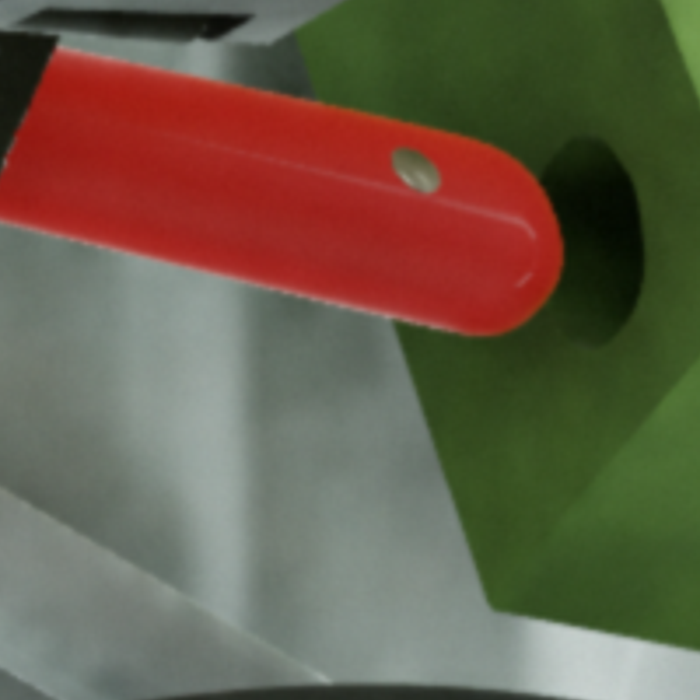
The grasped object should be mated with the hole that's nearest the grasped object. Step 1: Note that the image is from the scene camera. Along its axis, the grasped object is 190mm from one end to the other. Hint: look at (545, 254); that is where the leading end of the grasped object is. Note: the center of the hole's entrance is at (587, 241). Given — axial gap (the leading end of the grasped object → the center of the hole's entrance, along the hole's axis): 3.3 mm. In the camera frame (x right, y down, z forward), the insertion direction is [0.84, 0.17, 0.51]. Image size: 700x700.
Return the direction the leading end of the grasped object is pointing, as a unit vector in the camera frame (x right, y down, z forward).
[0.84, 0.17, 0.51]

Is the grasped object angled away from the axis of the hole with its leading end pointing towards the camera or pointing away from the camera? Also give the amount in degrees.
0°

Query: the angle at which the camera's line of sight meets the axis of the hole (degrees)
55

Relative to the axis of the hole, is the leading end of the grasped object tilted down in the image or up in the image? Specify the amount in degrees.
0°

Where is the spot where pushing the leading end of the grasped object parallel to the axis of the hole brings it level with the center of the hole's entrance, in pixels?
(578, 262)

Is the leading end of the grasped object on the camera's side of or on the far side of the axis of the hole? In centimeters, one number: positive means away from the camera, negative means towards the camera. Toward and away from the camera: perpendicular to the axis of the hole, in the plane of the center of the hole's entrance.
+0.1

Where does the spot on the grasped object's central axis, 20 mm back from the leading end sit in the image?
(342, 206)
